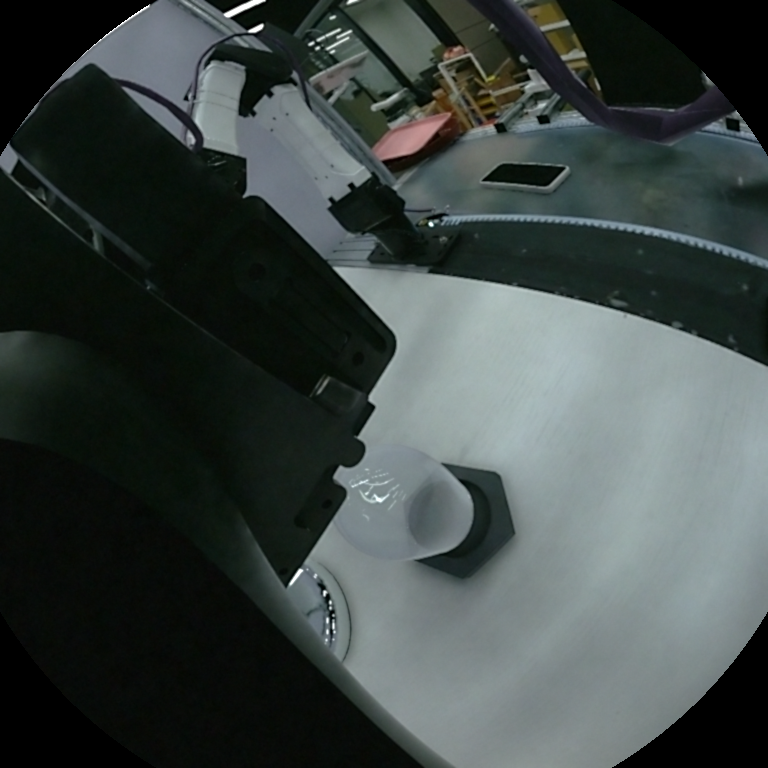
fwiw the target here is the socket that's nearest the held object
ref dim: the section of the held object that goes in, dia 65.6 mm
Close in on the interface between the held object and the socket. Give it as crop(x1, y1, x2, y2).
crop(260, 400, 500, 640)
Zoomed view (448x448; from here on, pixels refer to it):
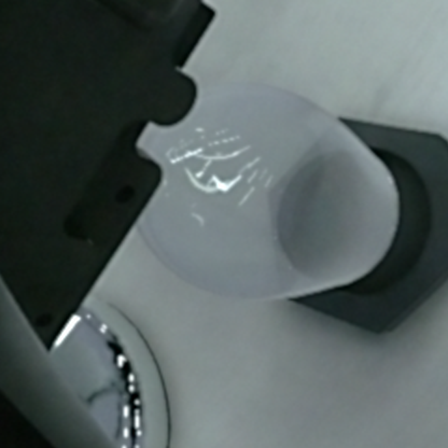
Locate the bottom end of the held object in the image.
(332, 215)
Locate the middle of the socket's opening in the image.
(358, 220)
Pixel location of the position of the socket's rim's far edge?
(295, 204)
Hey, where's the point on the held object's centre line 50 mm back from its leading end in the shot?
(263, 195)
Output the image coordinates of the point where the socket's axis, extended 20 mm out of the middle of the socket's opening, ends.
(337, 215)
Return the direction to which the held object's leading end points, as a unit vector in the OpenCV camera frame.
[0.63, 0.47, 0.62]
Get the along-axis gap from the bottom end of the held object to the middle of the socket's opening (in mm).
7 mm
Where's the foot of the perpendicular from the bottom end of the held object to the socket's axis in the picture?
(351, 218)
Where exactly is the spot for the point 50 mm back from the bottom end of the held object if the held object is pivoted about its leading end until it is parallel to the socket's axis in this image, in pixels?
(268, 197)
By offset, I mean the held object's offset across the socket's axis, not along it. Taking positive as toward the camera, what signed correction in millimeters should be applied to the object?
+9 mm
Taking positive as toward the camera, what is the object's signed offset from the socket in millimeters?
-9 mm
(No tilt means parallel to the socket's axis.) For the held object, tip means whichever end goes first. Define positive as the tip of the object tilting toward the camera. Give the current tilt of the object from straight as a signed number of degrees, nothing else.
3
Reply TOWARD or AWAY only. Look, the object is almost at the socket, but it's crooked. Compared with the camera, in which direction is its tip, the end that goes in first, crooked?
TOWARD
